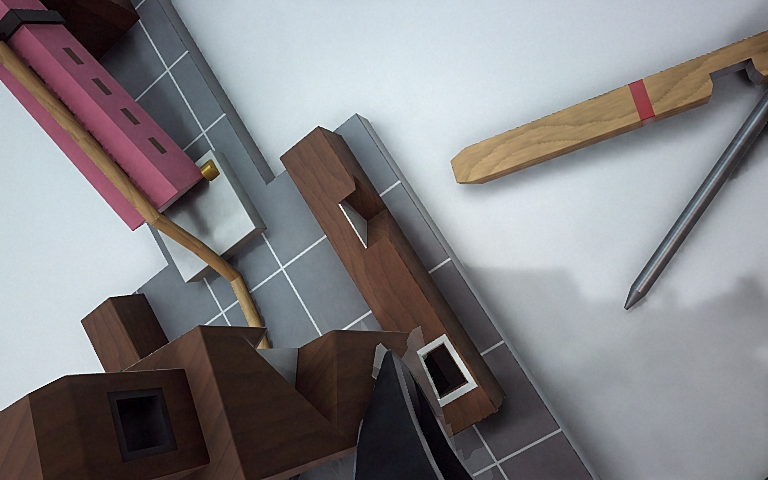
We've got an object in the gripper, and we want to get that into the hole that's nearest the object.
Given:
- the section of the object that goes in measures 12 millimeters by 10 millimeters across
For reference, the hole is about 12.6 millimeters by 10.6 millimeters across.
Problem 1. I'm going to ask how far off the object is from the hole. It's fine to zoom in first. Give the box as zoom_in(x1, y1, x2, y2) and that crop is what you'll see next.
zoom_in(310, 260, 510, 460)
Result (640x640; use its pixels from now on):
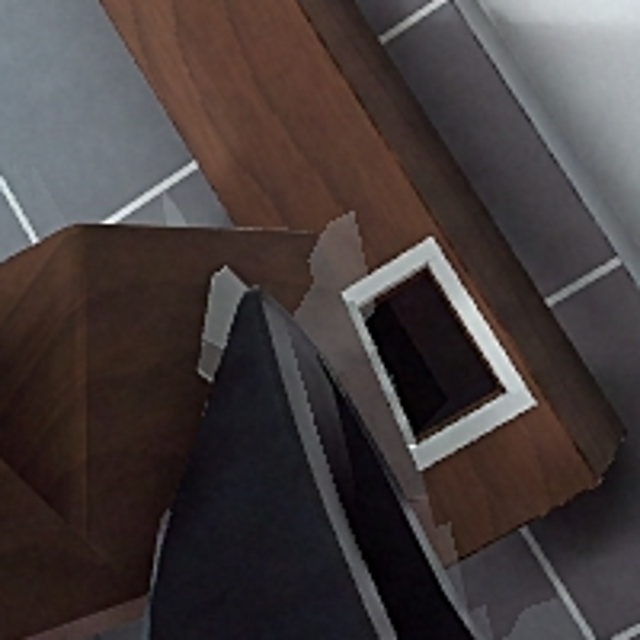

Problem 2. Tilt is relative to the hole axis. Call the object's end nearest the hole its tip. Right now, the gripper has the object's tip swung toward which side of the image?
Right

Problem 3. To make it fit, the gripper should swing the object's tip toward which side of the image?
Left

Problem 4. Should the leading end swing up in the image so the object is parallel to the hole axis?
yes

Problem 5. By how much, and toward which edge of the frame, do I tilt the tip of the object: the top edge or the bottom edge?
9° toward the top edge

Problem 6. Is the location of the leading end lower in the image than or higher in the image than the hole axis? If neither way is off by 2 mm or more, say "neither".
higher

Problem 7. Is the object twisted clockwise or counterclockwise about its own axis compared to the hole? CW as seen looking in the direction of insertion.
clockwise
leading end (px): (348, 394)
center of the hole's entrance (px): (416, 359)
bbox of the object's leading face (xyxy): [278, 311, 421, 478]
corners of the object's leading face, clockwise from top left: (278, 355), (366, 311), (421, 435), (330, 478)
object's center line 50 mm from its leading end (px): (16, 455)
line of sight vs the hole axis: 20 deg
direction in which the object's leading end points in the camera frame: [0.42, 0.16, 0.89]
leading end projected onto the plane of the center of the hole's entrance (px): (431, 324)
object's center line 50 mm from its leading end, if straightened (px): (84, 617)
